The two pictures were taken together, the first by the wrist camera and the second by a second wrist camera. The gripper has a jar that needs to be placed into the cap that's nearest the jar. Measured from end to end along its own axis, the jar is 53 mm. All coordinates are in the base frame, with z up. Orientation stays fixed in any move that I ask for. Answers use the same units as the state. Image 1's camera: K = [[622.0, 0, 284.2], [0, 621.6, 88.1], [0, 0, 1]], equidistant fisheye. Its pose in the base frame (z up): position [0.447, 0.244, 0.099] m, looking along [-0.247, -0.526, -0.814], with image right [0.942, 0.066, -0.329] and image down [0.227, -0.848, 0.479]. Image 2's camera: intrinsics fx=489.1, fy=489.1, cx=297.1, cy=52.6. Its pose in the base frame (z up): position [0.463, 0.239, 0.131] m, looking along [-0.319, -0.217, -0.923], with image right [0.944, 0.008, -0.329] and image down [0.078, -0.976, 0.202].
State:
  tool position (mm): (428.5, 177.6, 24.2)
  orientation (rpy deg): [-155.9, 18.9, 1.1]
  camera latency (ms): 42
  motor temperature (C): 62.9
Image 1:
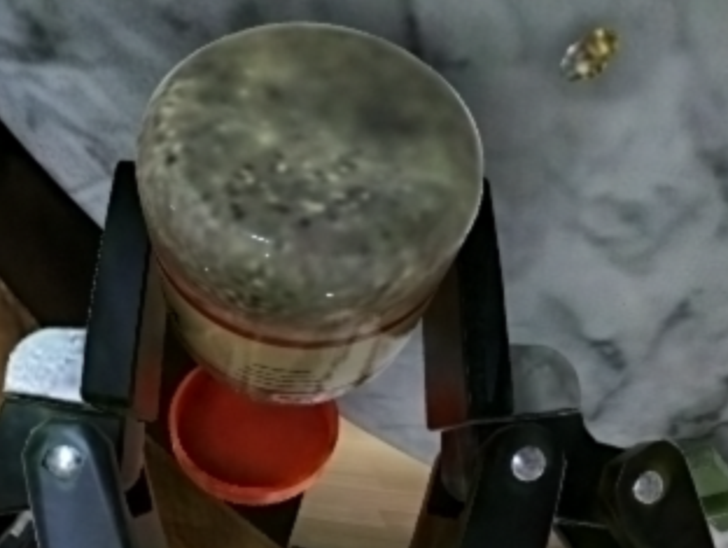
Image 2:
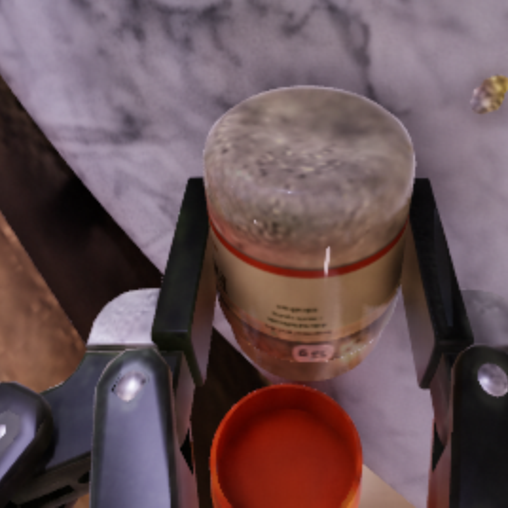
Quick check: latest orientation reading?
[-155.9, 18.9, 1.1]

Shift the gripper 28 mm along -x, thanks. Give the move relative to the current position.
(-28.0, 0.0, 0.0)

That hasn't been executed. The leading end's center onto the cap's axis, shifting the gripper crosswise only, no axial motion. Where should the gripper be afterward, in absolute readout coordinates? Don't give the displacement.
(422.8, 177.6, 23.7)
